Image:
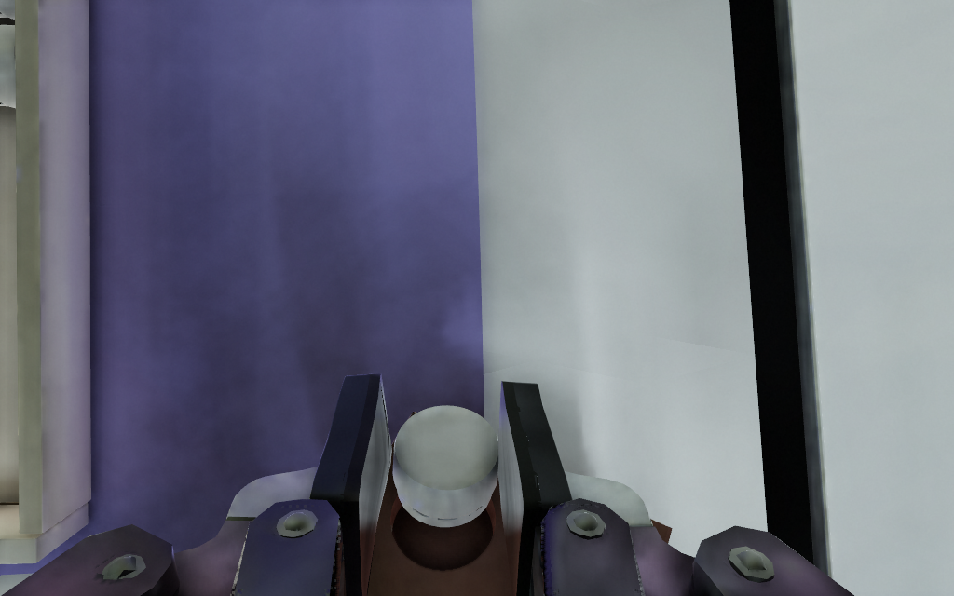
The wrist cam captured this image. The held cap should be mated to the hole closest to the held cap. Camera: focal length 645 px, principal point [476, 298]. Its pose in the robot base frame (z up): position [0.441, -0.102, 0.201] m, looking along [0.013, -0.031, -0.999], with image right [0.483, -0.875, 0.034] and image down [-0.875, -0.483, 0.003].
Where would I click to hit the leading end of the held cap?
[445, 483]

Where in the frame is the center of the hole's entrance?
[443, 516]

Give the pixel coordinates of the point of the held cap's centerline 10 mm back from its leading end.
[446, 455]

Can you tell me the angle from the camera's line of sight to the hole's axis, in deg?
24

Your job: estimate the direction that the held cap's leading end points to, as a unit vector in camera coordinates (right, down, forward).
[-0.07, 0.77, 0.64]

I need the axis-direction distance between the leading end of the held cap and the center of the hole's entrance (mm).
8.2

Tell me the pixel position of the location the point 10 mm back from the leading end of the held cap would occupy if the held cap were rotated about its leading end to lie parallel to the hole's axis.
[446, 461]

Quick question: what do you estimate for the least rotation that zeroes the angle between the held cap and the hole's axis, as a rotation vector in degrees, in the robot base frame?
[3, -7, 0]

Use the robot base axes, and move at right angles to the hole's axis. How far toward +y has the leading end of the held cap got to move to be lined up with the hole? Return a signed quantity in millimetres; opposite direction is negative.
-1.2

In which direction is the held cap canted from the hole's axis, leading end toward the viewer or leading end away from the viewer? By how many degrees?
8 deg toward

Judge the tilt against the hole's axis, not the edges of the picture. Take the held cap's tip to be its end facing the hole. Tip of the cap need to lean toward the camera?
No

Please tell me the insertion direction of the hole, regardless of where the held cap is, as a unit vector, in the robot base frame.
[-0.61, -0.30, -0.74]

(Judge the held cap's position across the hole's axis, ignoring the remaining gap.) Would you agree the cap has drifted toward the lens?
No

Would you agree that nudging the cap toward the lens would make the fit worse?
No

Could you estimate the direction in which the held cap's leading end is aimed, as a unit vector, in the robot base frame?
[-0.70, -0.33, -0.64]
